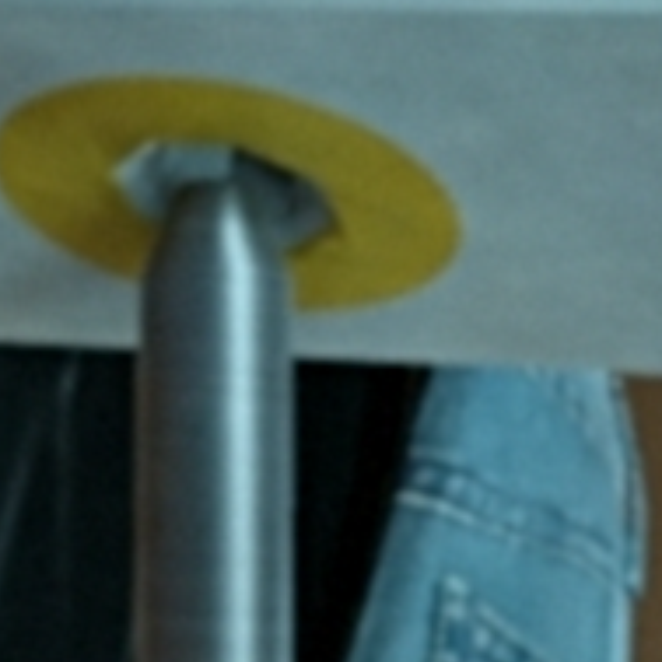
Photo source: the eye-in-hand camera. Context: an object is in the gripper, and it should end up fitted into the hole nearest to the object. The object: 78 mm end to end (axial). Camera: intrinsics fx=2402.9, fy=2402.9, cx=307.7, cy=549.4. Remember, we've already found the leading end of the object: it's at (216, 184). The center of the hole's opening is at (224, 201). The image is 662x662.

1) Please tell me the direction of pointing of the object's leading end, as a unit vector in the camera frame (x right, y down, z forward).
[0.00, -1.00, 0.05]
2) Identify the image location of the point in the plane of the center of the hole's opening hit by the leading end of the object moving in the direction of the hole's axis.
(220, 161)
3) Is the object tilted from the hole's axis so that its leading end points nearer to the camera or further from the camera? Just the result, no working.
Nearer
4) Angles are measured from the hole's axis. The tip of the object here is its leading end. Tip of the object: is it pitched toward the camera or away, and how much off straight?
Toward, 15°
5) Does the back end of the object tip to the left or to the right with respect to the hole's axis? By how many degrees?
10 degrees right
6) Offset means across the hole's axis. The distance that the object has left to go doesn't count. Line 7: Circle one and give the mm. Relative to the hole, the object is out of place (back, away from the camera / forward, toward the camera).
Forward, toward the camera, 5 mm
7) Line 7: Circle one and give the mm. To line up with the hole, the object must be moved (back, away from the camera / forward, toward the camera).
Back, away from the camera, 5 mm
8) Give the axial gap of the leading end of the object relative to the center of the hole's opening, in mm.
1
